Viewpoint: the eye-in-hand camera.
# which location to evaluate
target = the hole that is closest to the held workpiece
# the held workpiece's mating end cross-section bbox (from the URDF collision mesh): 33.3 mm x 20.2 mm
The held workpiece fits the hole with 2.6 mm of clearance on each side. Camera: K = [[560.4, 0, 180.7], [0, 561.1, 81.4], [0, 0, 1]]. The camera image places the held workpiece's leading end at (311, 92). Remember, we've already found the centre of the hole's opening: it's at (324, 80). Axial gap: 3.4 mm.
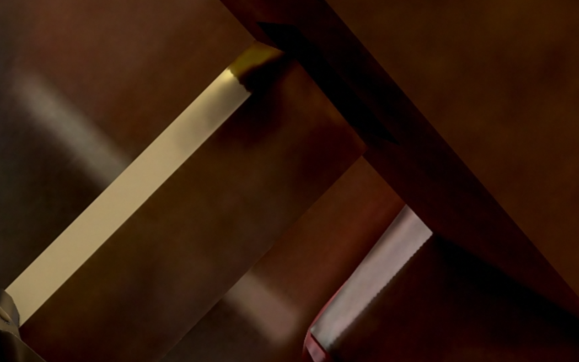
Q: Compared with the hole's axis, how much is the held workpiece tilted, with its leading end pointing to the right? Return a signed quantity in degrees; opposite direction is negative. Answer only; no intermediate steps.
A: +1

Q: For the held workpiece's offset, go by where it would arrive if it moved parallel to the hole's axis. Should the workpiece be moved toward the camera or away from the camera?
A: toward the camera

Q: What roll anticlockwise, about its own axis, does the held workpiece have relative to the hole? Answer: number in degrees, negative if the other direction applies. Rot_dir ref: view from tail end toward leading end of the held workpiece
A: -7

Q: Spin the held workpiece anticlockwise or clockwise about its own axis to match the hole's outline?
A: anticlockwise

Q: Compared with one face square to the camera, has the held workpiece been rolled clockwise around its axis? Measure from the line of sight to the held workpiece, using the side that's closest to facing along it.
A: yes
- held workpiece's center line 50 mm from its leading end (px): (168, 236)
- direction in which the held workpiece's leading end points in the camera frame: [0.71, -0.70, 0.04]
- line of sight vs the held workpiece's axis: 79 degrees
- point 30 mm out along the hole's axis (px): (237, 169)
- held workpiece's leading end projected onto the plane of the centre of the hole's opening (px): (321, 82)
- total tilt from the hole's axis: 1 degree
